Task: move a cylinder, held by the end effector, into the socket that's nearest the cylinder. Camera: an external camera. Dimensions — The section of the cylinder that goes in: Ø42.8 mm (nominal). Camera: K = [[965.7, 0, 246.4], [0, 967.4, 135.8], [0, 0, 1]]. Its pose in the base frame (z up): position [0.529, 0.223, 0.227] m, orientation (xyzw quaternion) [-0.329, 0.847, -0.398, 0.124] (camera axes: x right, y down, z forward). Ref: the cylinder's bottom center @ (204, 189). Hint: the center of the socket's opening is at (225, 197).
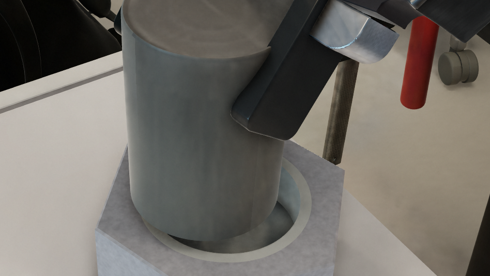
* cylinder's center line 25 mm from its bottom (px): (206, 122)
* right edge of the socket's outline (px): (300, 200)
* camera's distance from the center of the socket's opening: 28.3 cm
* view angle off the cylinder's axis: 46°
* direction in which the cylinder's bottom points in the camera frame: [-0.05, 0.76, 0.65]
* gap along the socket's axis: 4.0 mm
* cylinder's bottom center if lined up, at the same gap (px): (225, 187)
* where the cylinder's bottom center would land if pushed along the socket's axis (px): (204, 199)

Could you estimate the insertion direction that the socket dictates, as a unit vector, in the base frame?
[0.00, 0.00, -1.00]

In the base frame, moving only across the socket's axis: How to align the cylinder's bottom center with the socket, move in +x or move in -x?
-x

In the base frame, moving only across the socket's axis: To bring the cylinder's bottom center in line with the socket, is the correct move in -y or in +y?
-y

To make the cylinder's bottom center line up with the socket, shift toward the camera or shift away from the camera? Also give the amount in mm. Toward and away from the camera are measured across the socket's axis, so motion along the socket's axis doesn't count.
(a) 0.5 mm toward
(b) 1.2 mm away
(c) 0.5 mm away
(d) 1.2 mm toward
b

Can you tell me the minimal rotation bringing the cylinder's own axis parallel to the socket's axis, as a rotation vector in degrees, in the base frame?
[0, 0, 0]

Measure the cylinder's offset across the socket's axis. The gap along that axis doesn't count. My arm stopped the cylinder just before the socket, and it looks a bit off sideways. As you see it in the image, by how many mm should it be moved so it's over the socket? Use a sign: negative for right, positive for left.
-6.1 mm

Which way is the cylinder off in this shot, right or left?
It's off to the left.

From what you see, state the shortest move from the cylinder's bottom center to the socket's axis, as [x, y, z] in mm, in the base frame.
[-3.8, -4.9, 0.0]
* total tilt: 0°
